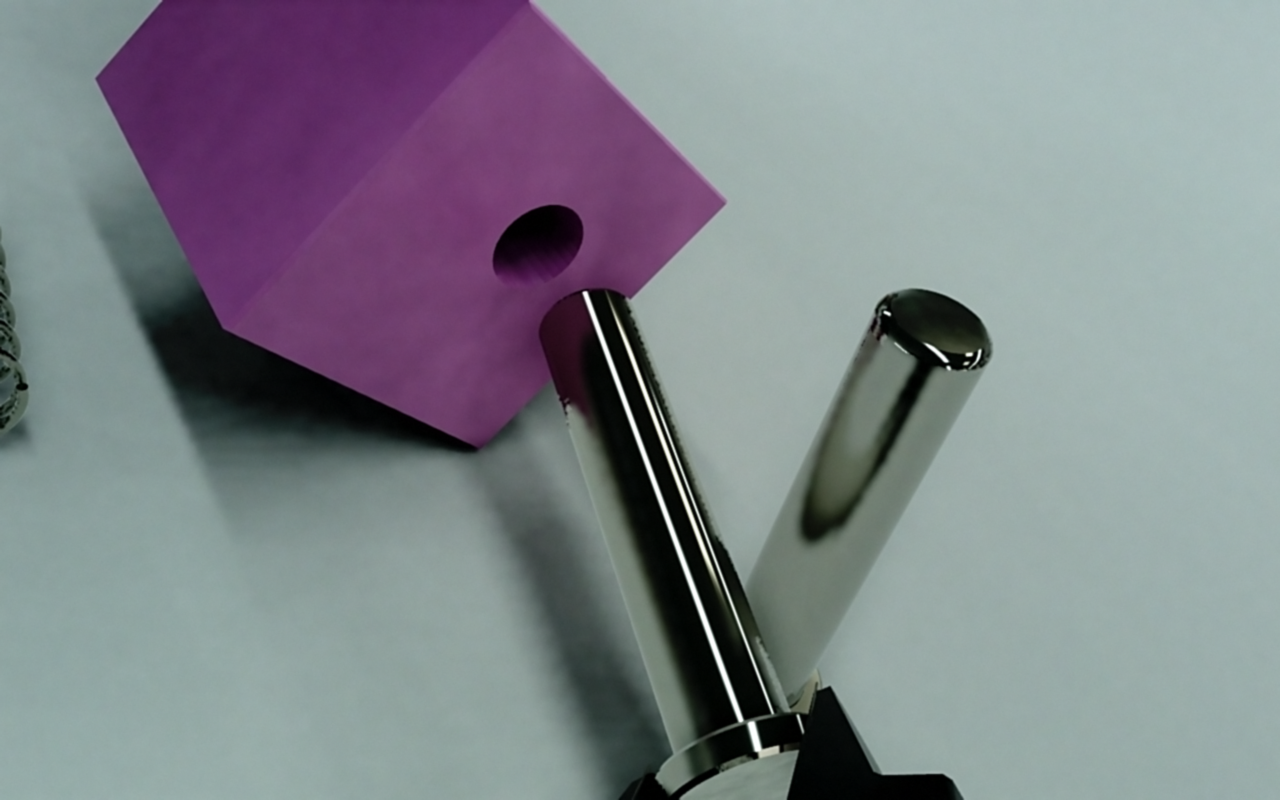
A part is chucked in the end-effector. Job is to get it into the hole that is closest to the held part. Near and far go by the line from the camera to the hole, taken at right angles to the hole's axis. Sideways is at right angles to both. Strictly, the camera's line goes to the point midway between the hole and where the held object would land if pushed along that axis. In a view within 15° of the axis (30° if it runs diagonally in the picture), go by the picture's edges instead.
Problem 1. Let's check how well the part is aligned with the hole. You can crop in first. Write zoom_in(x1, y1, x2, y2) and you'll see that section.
zoom_in(340, 70, 980, 710)
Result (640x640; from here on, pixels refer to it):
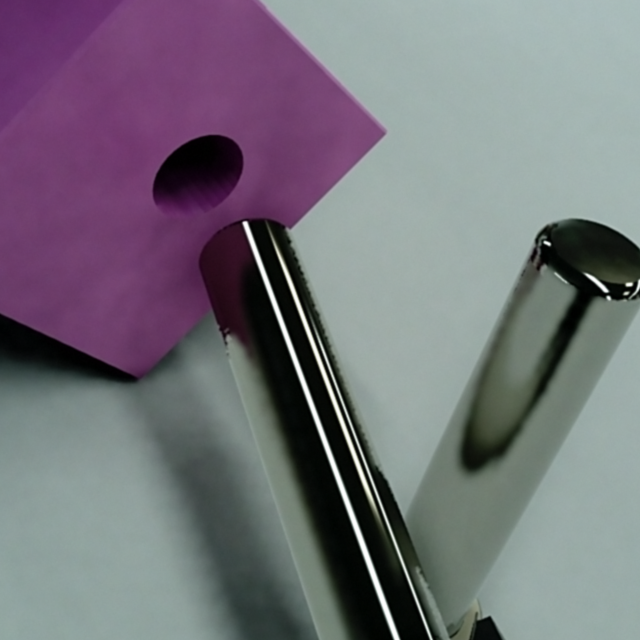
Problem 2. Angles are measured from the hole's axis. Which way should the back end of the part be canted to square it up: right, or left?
It should be canted right.
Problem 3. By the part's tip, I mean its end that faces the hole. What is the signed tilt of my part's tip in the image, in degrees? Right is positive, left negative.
14°
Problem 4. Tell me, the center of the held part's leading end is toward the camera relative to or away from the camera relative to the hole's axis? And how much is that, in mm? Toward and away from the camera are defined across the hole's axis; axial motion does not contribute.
2 mm away
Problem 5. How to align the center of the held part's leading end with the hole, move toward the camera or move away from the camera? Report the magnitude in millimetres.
2 mm toward
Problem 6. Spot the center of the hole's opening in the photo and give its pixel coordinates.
(198, 177)
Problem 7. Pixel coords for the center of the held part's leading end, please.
(244, 246)
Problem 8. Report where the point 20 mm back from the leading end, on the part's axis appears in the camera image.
(292, 382)
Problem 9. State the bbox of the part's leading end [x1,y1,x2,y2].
[196, 212, 291, 279]
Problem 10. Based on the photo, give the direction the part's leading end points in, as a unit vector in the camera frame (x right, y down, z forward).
[-0.29, -0.78, 0.56]
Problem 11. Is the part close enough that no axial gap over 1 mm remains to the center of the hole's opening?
no
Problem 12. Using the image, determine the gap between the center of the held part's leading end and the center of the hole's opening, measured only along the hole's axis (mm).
11
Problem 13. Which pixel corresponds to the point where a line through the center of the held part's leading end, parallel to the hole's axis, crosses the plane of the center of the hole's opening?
(201, 191)
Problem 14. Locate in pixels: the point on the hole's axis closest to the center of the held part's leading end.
(242, 233)
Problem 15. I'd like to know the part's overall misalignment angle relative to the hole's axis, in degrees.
14
